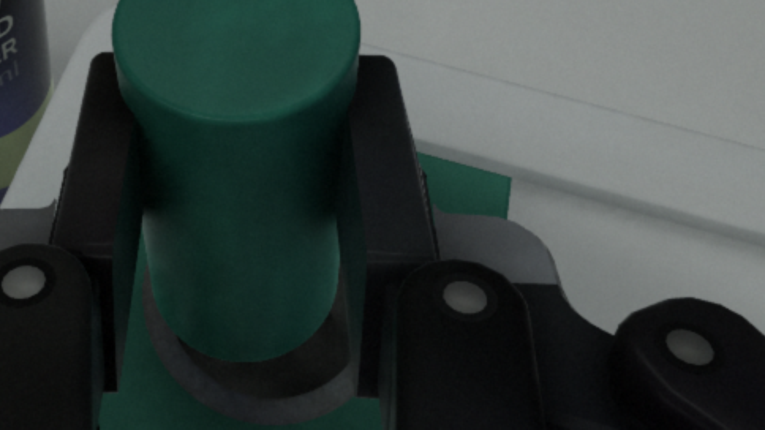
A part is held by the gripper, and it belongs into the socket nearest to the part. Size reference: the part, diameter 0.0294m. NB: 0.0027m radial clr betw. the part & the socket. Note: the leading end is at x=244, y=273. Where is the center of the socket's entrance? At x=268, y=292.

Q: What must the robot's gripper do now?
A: Swing the part's back end 7° right and 5° closer to the camera, pivoting on its leading end. Shift the part 4.6 mm right and 3.7 mm farther from the camera. Then guide it straight in.
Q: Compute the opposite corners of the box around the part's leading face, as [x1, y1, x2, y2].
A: [152, 193, 337, 364]
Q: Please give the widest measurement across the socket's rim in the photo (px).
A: 207 px
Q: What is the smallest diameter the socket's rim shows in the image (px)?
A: 195 px
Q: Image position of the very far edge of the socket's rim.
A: x=290, y=201
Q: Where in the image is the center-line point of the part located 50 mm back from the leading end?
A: x=238, y=73
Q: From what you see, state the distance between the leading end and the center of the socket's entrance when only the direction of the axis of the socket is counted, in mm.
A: 13.9 mm
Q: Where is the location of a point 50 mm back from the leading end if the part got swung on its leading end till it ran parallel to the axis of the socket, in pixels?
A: x=279, y=111
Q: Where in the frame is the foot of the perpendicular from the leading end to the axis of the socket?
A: x=277, y=259
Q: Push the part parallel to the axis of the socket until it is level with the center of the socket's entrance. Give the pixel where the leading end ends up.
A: x=237, y=305
